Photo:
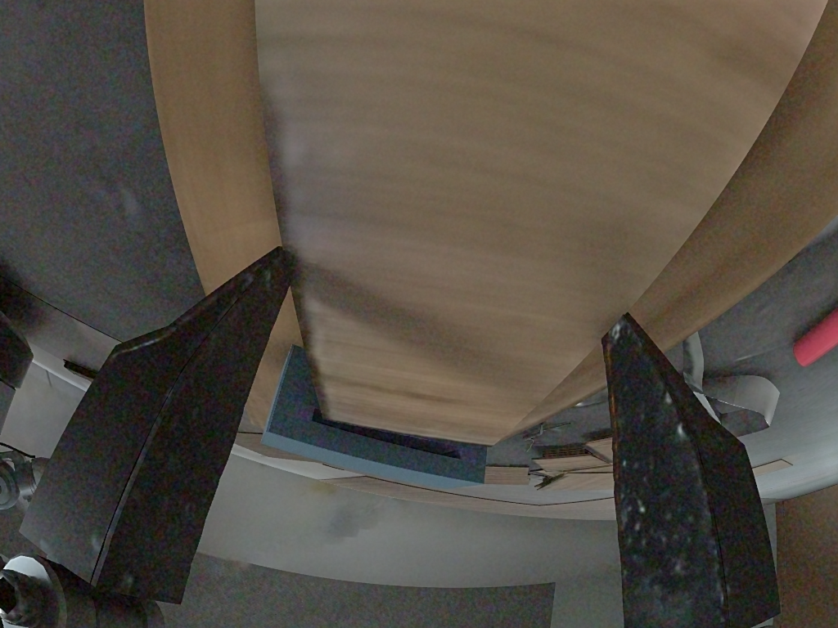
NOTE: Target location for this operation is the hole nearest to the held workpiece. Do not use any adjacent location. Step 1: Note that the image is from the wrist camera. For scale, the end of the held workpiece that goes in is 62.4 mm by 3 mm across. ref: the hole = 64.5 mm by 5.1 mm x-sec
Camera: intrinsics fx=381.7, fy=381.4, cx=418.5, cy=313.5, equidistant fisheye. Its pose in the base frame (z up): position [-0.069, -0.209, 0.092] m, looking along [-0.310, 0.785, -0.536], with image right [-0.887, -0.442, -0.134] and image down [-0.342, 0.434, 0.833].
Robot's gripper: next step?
Swing the held workpiece's rear end 13 degrees down in the image and 14 degrees farther from the camera, pivoting on its leading end. Then push it straight in.
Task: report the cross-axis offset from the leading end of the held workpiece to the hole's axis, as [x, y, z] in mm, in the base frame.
[0.6, 0.0, 0.0]
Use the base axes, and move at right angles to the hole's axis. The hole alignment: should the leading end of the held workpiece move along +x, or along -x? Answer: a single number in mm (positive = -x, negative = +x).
-1
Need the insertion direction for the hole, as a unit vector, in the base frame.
[0.00, 1.00, 0.00]
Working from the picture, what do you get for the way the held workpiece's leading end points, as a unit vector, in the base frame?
[-0.32, 0.94, 0.06]
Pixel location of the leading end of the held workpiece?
x=408, y=431
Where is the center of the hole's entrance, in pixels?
x=392, y=437
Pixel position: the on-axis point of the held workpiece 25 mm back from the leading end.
x=418, y=406
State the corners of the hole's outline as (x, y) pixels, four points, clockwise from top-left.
x=314, y=408, x=463, y=448, x=461, y=459, x=311, y=420
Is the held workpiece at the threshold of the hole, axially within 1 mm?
no
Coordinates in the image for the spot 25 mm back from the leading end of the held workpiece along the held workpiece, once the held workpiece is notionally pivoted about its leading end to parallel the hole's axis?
x=443, y=417
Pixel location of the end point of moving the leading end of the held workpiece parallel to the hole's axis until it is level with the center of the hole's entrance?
x=394, y=437
